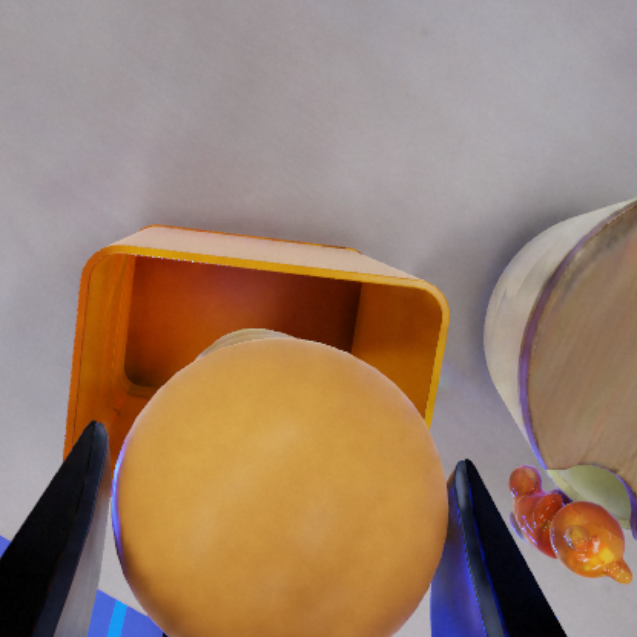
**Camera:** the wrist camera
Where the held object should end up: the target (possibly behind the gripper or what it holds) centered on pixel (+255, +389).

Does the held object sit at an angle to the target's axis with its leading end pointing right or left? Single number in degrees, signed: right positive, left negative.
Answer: -0.2

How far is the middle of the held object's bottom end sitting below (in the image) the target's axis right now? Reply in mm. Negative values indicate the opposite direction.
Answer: 0

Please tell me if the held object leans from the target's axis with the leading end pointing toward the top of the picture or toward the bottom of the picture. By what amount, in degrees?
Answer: down, 2.9 deg

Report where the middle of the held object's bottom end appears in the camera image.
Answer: (254, 392)

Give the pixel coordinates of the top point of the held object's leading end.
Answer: (254, 328)

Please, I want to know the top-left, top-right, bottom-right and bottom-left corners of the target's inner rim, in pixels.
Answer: (88, 248), (445, 291), (408, 518), (68, 486)

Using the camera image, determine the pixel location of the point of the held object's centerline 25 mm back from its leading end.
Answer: (259, 415)

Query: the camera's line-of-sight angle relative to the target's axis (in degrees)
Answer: 13.3 deg

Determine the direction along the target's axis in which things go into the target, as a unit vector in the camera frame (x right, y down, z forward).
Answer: [-0.07, -0.20, 0.98]

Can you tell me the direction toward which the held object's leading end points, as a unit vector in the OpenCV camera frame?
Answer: [-0.07, -0.15, 0.99]

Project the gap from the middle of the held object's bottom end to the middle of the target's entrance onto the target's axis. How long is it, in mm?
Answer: Hard to tell from nearly end-on: about 0 to 14 mm. A side view would help.

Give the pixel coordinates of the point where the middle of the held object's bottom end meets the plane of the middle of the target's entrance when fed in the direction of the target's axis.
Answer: (254, 390)
